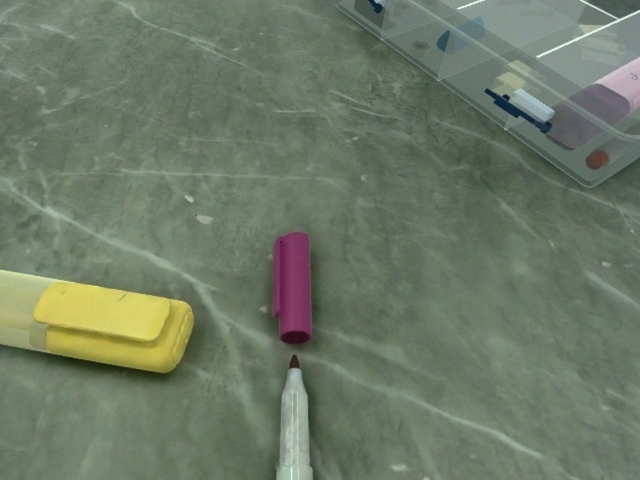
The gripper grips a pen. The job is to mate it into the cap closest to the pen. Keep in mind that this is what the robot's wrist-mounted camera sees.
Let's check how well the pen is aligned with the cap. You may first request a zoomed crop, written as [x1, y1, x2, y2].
[220, 320, 380, 480]
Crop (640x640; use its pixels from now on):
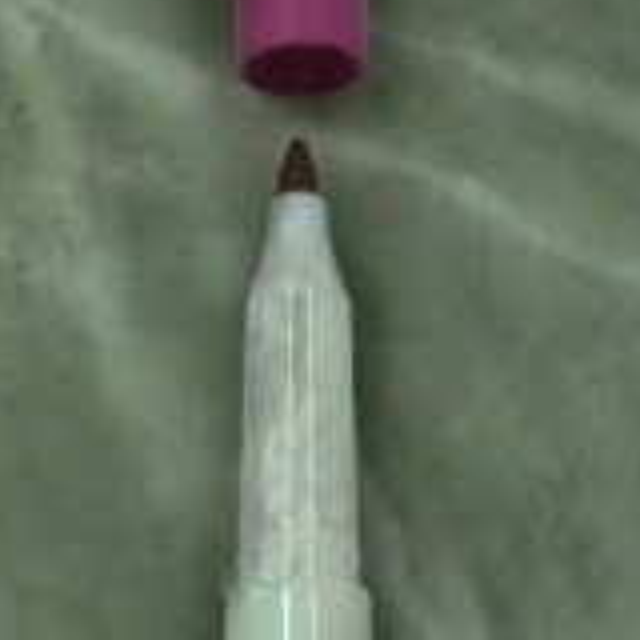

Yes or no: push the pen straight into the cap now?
No. Swing the pen's tail end 3° to the far side, pivoting on its leading end. Then slide it straight in.

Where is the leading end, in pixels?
[298, 140]

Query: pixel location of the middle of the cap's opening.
[302, 70]

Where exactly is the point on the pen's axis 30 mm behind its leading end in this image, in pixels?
[298, 522]

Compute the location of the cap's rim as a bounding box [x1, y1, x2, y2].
[245, 44, 358, 95]

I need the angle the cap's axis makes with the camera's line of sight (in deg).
64°

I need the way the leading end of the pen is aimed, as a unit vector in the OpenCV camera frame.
[-0.03, -0.76, 0.65]

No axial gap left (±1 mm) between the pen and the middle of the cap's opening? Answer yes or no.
No

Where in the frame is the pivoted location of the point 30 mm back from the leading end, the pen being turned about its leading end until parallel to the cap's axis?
[304, 529]

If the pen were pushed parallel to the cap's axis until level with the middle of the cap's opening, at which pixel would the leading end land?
[297, 79]

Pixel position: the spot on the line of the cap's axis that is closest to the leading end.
[303, 132]
